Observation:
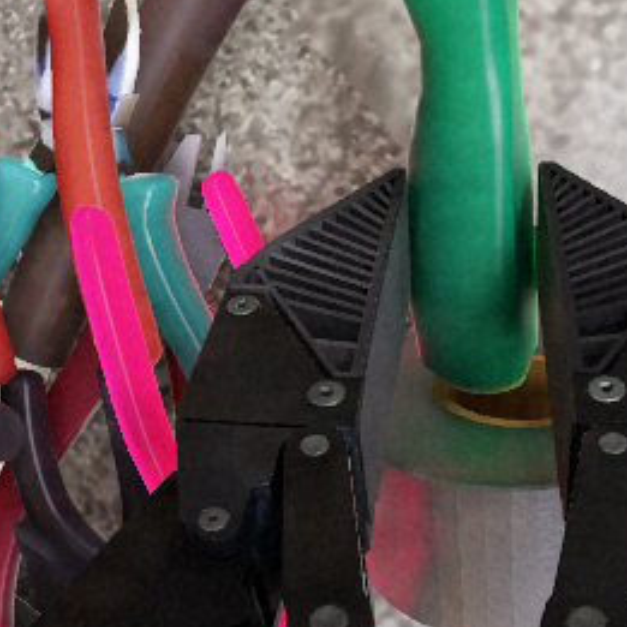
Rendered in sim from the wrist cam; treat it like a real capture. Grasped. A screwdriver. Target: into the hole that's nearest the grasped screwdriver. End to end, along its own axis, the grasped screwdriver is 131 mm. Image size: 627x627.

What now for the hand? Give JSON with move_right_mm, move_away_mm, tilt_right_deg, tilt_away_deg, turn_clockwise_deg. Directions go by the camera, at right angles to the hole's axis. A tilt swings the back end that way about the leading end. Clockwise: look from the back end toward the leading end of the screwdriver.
{"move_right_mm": 6.5, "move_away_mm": -0.2, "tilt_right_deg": 0, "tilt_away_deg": 4, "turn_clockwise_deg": 0}
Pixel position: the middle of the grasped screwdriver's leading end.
(484, 380)
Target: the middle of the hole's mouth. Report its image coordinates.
(516, 387)
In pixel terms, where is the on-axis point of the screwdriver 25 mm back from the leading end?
(478, 273)
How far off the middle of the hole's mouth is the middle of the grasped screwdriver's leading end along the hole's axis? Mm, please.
2.1 mm
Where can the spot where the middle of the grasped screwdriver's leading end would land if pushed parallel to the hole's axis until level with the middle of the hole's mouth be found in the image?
(485, 388)
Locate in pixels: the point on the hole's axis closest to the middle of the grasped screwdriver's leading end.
(516, 379)
